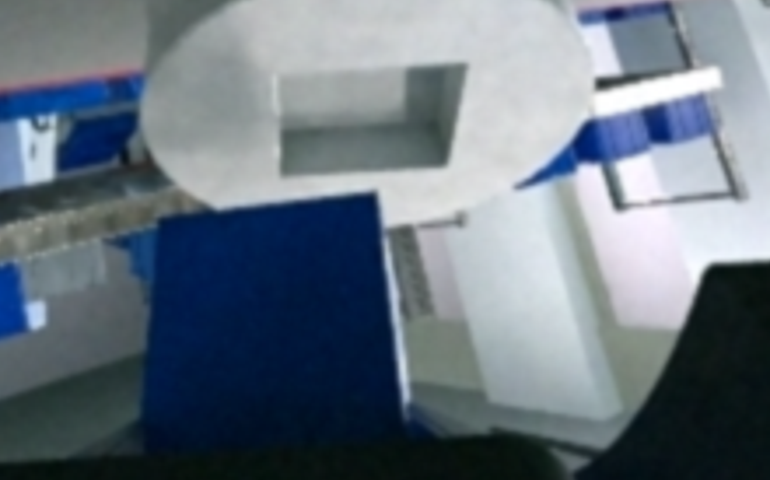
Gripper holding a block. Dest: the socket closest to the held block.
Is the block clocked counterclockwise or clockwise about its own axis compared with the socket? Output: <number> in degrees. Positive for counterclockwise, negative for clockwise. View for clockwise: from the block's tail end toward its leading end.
8
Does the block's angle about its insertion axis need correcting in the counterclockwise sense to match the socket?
No.
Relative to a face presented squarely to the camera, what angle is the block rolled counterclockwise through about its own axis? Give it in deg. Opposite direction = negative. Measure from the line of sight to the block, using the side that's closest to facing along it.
9
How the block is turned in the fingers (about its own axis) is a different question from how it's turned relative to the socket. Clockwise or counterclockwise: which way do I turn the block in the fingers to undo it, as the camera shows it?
clockwise
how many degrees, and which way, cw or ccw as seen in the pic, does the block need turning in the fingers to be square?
10° cw
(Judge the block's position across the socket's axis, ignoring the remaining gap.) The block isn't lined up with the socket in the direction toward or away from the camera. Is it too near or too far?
Too near
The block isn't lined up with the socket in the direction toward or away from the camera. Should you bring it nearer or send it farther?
Farther
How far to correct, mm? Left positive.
-21.6 mm
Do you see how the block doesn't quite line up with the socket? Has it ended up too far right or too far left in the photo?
It's ended up too far left.
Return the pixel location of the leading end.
[285, 252]
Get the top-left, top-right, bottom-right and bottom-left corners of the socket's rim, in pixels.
[273, 74], [468, 62], [447, 167], [280, 177]
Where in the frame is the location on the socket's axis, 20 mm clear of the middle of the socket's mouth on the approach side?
[377, 197]
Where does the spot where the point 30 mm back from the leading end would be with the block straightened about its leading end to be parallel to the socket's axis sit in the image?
[291, 403]
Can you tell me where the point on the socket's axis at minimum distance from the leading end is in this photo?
[384, 251]
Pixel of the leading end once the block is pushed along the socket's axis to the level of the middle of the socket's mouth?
[279, 123]
